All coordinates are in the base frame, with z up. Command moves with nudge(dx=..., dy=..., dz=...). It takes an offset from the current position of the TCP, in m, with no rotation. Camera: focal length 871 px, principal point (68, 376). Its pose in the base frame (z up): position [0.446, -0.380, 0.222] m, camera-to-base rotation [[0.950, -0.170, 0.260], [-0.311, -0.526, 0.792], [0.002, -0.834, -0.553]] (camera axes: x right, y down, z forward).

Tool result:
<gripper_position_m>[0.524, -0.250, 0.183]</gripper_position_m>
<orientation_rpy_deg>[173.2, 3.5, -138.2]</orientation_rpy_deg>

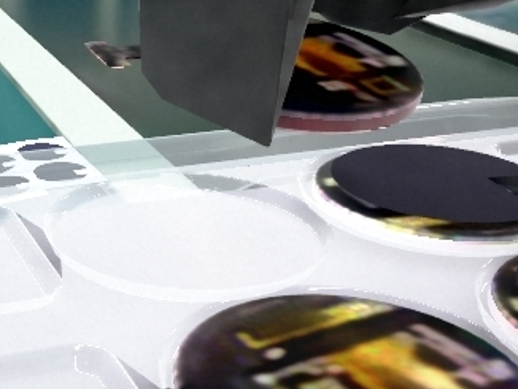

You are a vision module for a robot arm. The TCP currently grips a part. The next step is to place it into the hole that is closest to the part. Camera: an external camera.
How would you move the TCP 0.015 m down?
nudge(dx=0.000, dy=0.000, dz=-0.015)
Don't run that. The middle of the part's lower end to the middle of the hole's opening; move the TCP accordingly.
nudge(dx=-0.015, dy=-0.001, dz=-0.024)
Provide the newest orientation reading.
[173.2, 3.5, -138.2]
